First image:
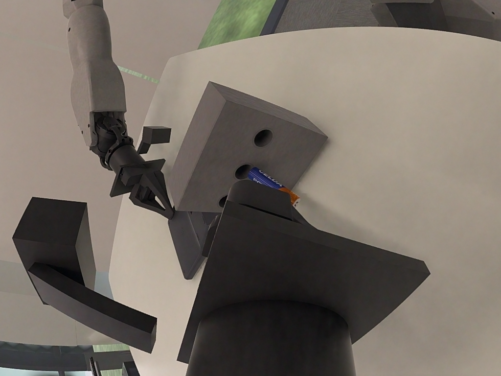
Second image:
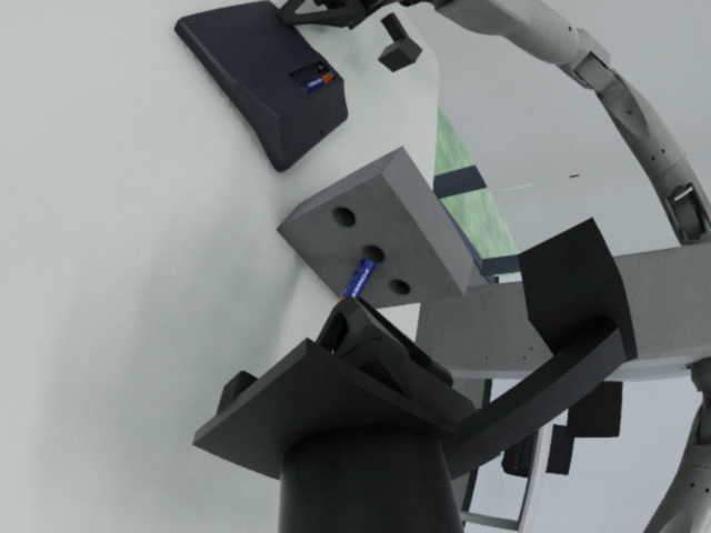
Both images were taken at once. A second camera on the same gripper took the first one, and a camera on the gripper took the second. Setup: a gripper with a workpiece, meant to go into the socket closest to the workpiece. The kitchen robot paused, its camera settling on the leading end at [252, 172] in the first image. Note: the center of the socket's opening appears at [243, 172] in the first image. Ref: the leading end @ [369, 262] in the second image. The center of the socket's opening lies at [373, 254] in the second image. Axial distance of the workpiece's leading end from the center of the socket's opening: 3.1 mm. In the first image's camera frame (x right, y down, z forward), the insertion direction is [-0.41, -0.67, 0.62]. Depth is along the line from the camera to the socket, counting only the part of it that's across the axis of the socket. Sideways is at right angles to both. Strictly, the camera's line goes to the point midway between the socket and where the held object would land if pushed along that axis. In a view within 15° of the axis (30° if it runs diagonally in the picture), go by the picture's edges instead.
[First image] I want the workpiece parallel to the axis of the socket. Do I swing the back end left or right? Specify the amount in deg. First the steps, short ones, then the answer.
Leading end at [252, 172]
30 mm back along its center line: [281, 193]
If it were straight, that would be at [270, 199]
The difference has a component of 13.3 px right
At about 1.43 px/mm, that's 13.3 / 1.43 = 9.3 mm
Its back end leans asin(9.3 / 30) = 18° that way, so its leading end points left
Final answer: Left, 18°
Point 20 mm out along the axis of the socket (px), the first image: [254, 189]
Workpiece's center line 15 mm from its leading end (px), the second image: [358, 281]
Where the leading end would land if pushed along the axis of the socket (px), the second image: [371, 259]
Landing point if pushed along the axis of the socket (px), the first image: [250, 169]
